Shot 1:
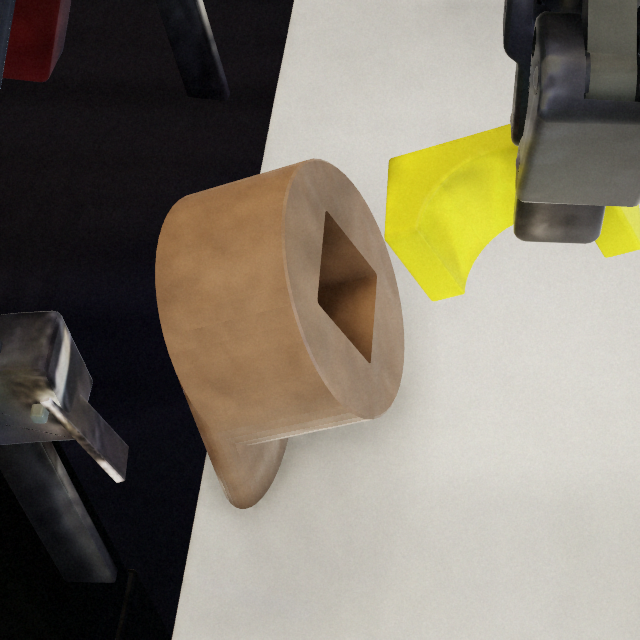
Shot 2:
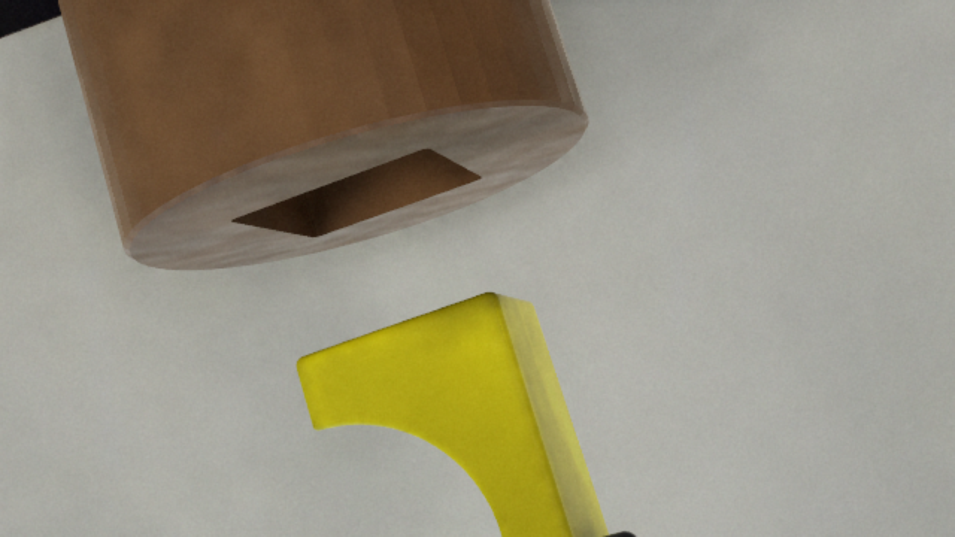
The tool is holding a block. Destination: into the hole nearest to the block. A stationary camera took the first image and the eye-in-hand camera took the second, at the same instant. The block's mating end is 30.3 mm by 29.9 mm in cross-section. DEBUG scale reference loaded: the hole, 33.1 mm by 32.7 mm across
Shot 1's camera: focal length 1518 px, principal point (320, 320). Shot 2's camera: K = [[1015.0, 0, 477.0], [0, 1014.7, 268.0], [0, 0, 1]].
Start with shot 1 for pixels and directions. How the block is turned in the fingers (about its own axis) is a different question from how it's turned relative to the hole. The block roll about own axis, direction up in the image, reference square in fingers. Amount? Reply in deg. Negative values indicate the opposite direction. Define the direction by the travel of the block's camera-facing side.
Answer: -0.1
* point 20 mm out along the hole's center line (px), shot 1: (412, 271)
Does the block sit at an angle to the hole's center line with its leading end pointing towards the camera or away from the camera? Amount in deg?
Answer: 0.3 deg away
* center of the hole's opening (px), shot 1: (348, 287)
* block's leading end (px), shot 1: (409, 231)
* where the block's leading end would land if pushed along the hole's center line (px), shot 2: (376, 177)
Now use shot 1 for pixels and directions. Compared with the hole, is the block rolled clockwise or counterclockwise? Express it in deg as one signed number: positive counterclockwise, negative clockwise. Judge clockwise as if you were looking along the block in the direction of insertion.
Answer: -1.4
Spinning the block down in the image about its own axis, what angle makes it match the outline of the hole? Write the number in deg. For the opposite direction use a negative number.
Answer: 1.4
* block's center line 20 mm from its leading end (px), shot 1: (476, 211)
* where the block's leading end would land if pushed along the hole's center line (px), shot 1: (333, 251)
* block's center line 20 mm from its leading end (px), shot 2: (461, 457)
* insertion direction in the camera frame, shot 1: [-0.88, 0.22, 0.42]
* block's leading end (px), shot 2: (421, 325)
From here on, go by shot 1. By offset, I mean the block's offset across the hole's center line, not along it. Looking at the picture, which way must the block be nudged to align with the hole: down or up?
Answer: Down
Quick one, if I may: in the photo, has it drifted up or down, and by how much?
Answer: Up, 11 mm
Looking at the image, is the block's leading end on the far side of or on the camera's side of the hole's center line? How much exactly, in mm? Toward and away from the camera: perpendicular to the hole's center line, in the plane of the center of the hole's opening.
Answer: 4 mm to the camera's side
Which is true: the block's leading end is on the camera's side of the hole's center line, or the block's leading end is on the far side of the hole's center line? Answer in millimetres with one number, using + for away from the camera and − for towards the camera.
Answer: -4
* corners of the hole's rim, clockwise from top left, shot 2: (227, 221), (428, 147), (483, 178), (315, 238)
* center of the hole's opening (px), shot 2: (365, 198)
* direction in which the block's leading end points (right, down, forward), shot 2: [-0.30, -0.94, 0.14]
